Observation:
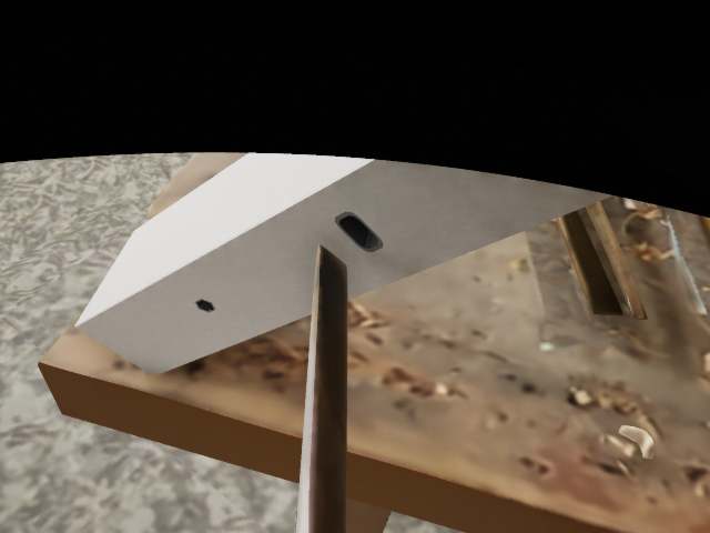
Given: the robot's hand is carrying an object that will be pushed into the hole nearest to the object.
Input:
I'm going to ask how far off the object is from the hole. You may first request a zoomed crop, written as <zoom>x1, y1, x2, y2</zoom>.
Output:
<zoom>220, 210, 460, 450</zoom>
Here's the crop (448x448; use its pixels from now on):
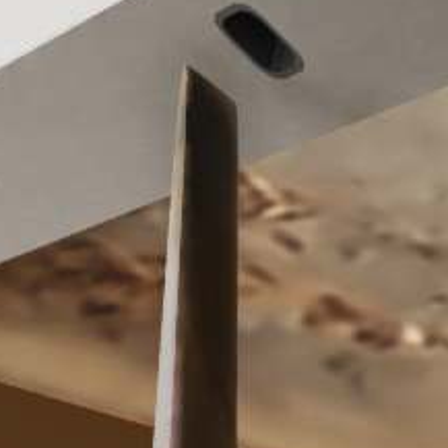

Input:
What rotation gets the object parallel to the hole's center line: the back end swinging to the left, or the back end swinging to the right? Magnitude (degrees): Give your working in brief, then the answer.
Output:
Leading end at (210, 84)
30 mm back along its center line: (201, 310)
If it were straight, that would be at (144, 304)
The difference has a component of 55.8 px to the right
At about 10.14 px/mm, that's 55.8 / 10.14 = 5.5 mm
Its back end leans asin(5.5 / 30) = 11° that way, so its leading end points to the left
So: Left, 11°

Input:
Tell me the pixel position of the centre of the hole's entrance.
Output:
(259, 42)

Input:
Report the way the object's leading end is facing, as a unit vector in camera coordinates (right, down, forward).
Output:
[0.01, -0.75, 0.66]

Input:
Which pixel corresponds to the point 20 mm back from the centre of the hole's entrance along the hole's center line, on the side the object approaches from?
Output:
(225, 170)

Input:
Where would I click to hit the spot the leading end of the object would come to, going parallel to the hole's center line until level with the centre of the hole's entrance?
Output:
(224, 37)

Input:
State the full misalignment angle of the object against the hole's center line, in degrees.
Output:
11°
